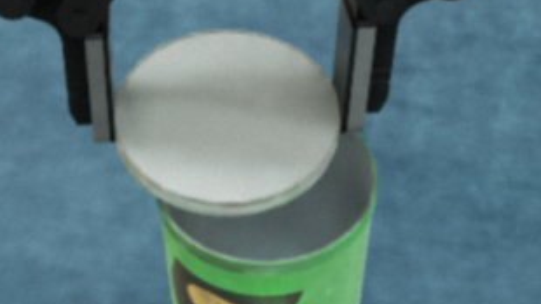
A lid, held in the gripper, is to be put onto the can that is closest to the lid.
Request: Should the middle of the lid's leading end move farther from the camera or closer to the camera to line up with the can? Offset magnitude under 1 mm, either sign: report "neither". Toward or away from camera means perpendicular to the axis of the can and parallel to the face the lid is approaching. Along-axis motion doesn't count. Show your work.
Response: Bottom at (225, 125), can at (264, 175)
Gap along the axis ≈ 5.9 mm
Pushed straight on, it lands at (226, 138)
Its miss has a component of 38.8 px farther from the camera
Scale that way ≈ 2.37 px/mm
Offset = 38.8 / 2.37 = 16.4 mm
=> Closer
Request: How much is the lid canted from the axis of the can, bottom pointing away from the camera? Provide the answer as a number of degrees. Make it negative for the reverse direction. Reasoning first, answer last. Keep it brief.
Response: If it were straight, the lid would be seen about 44° from end-on
It's seen about 40° from end-on
Its back end leans 44 - 40 = 4° closer to the camera, so its bottom points farther from the camera
=> +4
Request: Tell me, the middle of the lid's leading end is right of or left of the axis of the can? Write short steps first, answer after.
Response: Bottom at (225, 125), can at (264, 175)
Gap along the axis ≈ 5.9 mm
Pushed straight on, it lands at (226, 138)
Its miss has a component of 37.5 px left
Scale that way ≈ 3.22 px/mm
Offset = 37.5 / 3.22 = 11.6 mm
=> Left
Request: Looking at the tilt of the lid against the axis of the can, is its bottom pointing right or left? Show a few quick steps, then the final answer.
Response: Bottom at (225, 125)
10 mm back along its center line: (226, 103)
If it were straight, that would be at (224, 102)
The difference has a component of 2.0 px right
At about 3.3 px/mm, that's 2.0 / 3.3 = 0.6 mm
Its back end leans asin(0.6 / 10) = 3° that way, so its bottom points left
=> Left
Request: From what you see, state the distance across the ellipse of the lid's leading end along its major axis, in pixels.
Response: 223
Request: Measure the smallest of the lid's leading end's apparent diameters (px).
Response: 172
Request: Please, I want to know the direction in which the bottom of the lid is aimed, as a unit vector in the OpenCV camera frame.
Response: [0.06, 0.52, 0.85]
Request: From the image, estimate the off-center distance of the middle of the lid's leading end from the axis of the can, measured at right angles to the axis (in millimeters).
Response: 20.1
